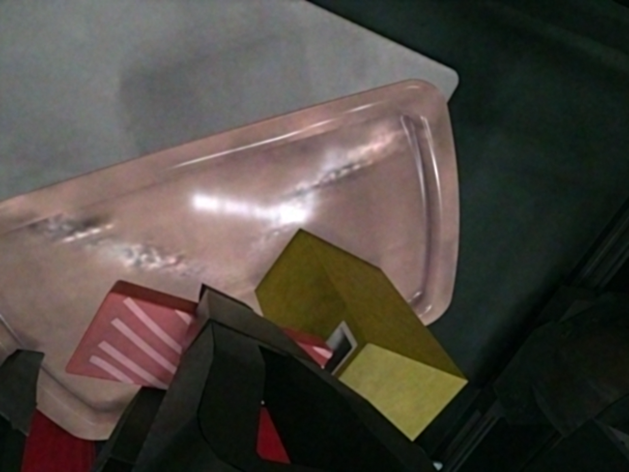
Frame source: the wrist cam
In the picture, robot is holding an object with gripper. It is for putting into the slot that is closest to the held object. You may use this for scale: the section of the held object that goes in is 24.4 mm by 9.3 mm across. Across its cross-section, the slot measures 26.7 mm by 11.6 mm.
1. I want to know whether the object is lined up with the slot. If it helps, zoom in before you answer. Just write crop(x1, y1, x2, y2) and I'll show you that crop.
crop(90, 92, 470, 472)
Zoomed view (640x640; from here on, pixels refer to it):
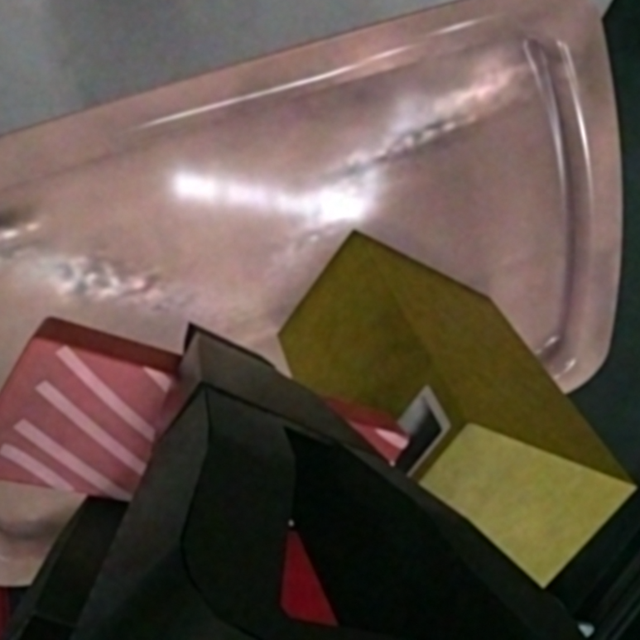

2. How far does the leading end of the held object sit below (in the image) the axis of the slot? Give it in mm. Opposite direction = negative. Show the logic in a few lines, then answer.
Leading end at (370, 472), slot at (396, 456)
Gap along the axis ≈ 5.6 mm
Pushed straight in, it lands at (391, 478)
Its miss has a component of 22.4 px down in the image
Scale that way ≈ 4.85 px/mm
Offset = 22.4 / 4.85 = 4.6 mm
So: 4.6

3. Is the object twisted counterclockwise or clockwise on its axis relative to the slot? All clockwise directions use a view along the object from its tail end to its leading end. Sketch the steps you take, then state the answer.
Across its leading end, its midline runs from (340, 519) to (401, 424)
Matched to the slot, that would run from (336, 512) to (405, 430)
So it's rolled about 9° counterclockwise
So: counterclockwise

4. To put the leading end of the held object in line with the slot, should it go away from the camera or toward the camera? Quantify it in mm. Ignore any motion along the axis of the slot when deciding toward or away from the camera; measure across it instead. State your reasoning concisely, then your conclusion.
Leading end at (370, 472), slot at (396, 456)
Gap along the axis ≈ 5.6 mm
Pushed straight in, it lands at (391, 478)
Its miss has a component of 1.2 px toward the camera
Scale that way ≈ 2.93 px/mm
Offset = 1.2 / 2.93 = 0.4 mm
So: away, 0.4 mm

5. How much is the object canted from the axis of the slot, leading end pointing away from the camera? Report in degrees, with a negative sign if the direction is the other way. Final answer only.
8

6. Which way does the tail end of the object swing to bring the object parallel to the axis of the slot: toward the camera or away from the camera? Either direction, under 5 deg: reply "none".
away

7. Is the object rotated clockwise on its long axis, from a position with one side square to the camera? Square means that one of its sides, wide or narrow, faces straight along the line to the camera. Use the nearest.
yes
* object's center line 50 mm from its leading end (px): (164, 427)
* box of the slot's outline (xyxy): [353, 393, 443, 521]
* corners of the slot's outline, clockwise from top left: (423, 393), (443, 430), (369, 521), (353, 481)
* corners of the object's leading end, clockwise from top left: (390, 412), (412, 436), (350, 533), (331, 506)
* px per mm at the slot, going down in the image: 4.8
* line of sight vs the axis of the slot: 52 deg
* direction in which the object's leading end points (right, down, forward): [0.69, 0.33, 0.64]
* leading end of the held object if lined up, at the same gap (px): (376, 450)
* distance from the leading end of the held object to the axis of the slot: 4.6 mm
